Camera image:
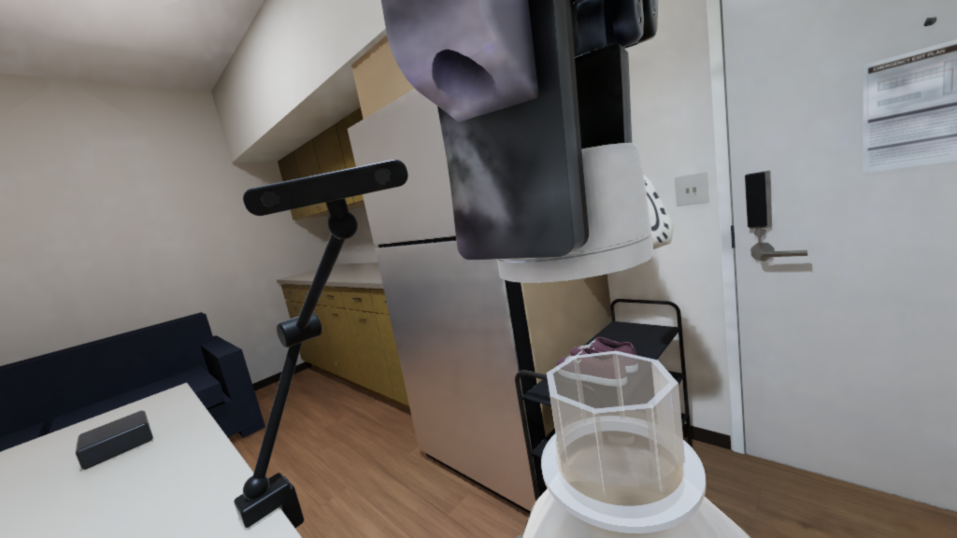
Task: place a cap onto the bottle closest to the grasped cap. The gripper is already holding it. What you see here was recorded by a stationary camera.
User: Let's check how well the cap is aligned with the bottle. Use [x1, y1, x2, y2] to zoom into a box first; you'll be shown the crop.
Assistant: [460, 210, 780, 530]
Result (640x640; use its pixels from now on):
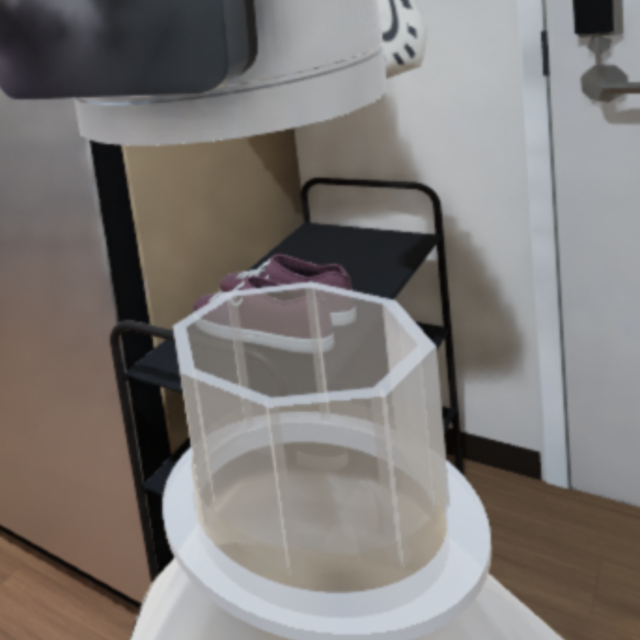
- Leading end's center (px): (224, 107)
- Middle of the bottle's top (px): (292, 334)
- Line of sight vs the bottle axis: 62°
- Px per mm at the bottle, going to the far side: 4.8
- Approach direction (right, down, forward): [0.17, 0.97, 0.17]
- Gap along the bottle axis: 23.9 mm
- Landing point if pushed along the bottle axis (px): (253, 318)
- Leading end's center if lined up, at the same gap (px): (264, 110)

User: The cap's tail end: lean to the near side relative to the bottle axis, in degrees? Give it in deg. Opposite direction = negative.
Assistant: 0

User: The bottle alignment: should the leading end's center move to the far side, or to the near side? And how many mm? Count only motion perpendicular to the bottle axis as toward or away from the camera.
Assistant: 4.1 mm to the near side

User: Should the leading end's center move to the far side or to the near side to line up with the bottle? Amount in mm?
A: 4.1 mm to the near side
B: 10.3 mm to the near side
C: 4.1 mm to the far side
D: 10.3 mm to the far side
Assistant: A

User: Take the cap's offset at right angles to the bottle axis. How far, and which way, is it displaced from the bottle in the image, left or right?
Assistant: 3.8 mm left

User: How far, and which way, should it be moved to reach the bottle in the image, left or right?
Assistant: 3.8 mm right
